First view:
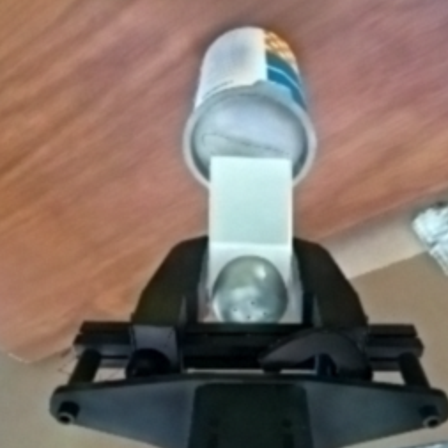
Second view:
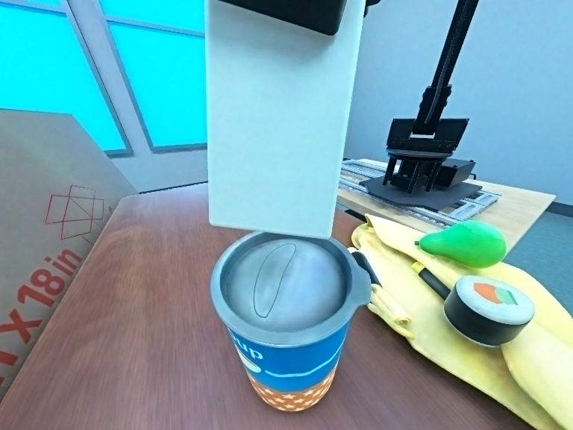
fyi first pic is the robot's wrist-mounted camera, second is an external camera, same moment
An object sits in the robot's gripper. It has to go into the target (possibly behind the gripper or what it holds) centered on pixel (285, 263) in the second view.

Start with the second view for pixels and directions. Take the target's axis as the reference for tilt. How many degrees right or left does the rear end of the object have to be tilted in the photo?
7° left.

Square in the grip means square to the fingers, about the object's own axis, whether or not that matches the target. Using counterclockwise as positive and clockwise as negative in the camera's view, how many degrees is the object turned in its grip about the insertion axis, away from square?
-2°

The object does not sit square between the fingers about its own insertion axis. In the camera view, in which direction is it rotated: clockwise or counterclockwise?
Clockwise

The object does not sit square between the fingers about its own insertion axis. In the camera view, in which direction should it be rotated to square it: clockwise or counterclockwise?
Counterclockwise

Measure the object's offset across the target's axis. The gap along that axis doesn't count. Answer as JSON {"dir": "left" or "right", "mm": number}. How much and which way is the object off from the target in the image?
{"dir": "left", "mm": 3}
